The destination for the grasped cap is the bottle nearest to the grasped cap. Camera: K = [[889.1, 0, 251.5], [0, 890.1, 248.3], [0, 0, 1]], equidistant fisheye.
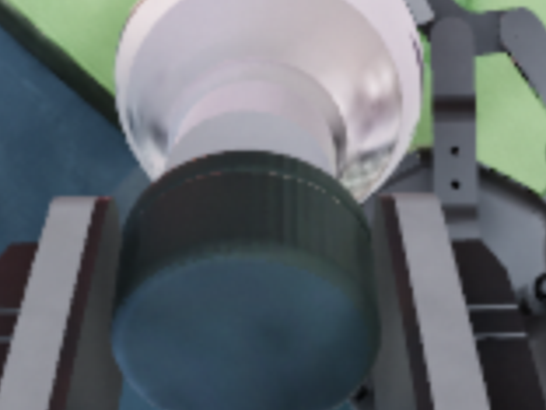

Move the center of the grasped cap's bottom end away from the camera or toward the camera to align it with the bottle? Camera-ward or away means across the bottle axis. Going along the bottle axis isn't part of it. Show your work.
Leading end at (247, 252), bottle at (248, 193)
Gap along the axis ≈ 25.0 mm
Pushed straight on, it lands at (259, 172)
Its miss has a component of 22.8 px toward the camera
Scale that way ≈ 5.97 px/mm
Offset = 22.8 / 5.97 = 3.8 mm
So: away
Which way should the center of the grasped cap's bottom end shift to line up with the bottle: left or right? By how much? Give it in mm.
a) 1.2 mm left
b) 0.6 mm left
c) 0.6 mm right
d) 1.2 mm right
a
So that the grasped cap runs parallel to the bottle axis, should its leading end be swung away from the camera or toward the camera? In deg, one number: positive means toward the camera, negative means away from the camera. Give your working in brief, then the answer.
If it were straight, the grasped cap would be seen about 29° from end-on
It's seen about 40° from end-on
Its rear end leans 40 - 29 = 11° away from the camera, so its leading end points toward the camera
So: -11
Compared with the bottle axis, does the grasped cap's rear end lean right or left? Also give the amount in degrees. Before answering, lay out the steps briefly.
Leading end at (247, 252)
10 mm back along its center line: (246, 307)
If it were straight, that would be at (240, 293)
The difference has a component of 7.7 px right
At about 8.55 px/mm, that's 7.7 / 8.55 = 0.9 mm
Its rear end leans asin(0.9 / 10) = 5° that way, so its leading end points left
So: right, 5°
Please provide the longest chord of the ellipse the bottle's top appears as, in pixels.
174 px
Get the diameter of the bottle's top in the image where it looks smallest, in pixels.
158 px
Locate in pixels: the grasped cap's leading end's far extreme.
(230, 339)
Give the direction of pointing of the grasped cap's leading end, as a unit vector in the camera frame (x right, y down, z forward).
[0.01, -0.64, 0.77]
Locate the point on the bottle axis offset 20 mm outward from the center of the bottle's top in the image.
(237, 257)
